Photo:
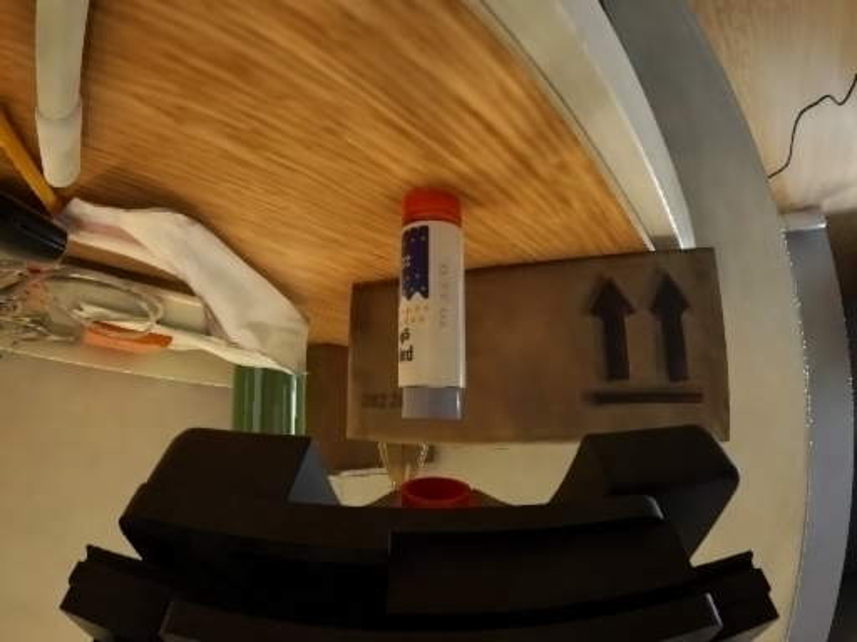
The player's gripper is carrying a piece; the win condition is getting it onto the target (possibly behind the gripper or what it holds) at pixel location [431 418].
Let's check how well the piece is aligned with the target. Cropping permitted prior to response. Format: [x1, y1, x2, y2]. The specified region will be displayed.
[350, 370, 520, 540]
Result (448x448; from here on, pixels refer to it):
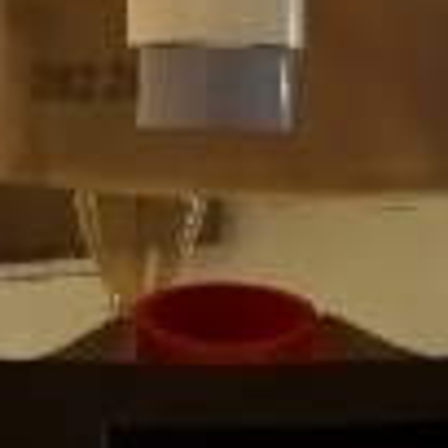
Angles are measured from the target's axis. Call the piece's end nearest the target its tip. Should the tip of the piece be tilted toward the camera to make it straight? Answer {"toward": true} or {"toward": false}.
{"toward": false}
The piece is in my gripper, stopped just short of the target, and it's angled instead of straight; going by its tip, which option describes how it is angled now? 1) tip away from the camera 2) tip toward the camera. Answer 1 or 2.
2
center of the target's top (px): (214, 128)
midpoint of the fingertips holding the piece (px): (215, 338)
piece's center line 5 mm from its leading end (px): (224, 343)
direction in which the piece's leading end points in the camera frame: [0.02, -1.00, 0.02]
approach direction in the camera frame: [0.02, -0.97, 0.22]
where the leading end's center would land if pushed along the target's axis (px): (229, 128)
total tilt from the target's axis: 12 degrees
